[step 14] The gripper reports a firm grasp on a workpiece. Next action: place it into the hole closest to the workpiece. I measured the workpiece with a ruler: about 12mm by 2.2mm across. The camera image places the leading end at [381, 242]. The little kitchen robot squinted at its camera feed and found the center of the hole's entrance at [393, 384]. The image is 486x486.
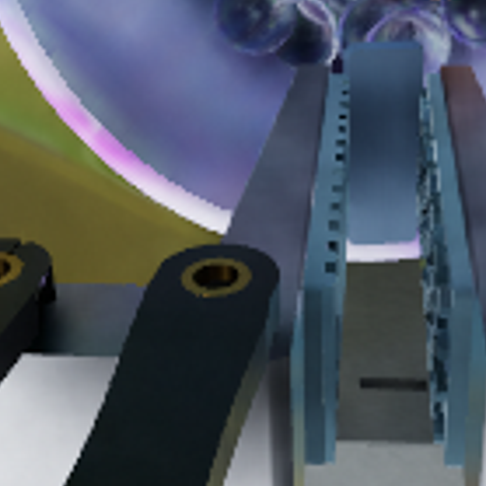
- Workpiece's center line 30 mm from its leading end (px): [384, 71]
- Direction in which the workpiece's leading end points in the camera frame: [0.02, 0.91, 0.42]
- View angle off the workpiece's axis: 58°
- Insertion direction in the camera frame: [0.00, 0.91, 0.42]
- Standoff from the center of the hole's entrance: 34.5 mm
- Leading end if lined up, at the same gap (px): [401, 221]
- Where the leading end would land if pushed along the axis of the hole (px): [374, 409]

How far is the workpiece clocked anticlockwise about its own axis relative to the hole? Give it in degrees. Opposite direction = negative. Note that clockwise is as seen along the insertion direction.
6

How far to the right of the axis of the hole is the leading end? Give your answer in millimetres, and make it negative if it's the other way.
-3.2

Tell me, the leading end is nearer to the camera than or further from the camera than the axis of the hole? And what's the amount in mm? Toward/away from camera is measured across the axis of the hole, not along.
Nearer, 7.1 mm

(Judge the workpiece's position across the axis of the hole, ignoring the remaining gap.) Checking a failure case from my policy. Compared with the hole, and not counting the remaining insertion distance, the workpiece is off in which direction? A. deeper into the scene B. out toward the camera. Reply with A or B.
B

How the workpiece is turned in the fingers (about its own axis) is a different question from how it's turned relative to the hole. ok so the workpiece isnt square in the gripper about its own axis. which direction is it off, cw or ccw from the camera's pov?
ccw

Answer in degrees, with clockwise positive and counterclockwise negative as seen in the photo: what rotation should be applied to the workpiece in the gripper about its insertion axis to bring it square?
+8°
